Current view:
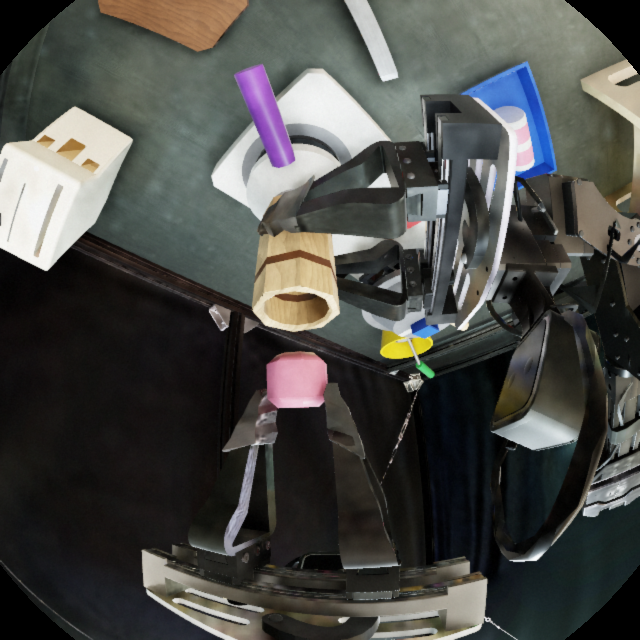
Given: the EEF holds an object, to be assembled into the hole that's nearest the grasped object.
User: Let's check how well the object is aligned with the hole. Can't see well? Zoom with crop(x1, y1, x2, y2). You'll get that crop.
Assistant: crop(190, 210, 380, 400)
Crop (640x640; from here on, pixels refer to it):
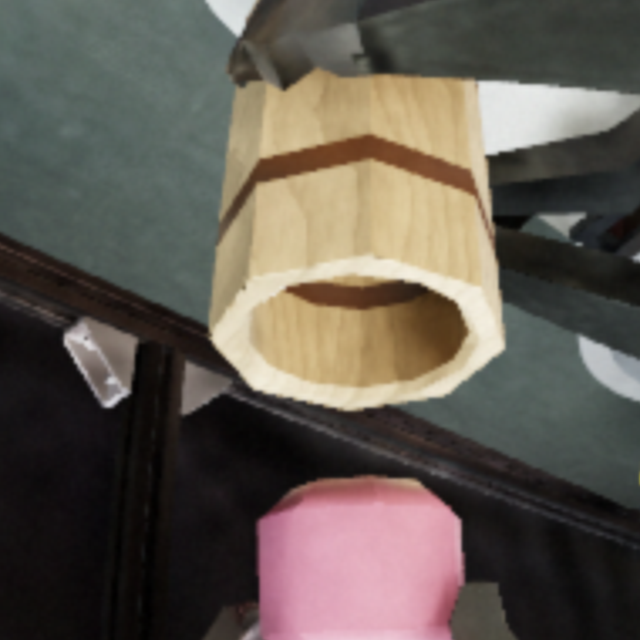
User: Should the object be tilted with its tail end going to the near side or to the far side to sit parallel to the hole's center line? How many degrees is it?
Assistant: near side, 11°
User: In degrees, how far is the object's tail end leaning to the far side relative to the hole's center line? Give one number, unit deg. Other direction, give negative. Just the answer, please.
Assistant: 11
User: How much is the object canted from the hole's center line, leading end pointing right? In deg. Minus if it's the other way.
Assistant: -1
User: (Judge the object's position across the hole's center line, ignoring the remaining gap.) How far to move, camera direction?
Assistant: 3 mm toward the camera.
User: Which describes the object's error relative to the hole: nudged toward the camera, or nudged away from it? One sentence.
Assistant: It's nudged away from the camera.
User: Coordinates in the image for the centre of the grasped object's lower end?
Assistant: [359, 490]
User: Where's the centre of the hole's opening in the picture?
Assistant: [357, 343]
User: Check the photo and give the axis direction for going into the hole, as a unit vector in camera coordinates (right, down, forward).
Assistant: [-0.05, -0.87, 0.49]
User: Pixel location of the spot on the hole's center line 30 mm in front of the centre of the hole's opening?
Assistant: [360, 531]
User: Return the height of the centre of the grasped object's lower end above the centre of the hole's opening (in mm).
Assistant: 23 mm
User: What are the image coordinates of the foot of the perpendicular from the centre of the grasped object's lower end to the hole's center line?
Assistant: [359, 482]
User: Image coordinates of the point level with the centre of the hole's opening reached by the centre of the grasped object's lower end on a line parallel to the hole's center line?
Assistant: [358, 353]
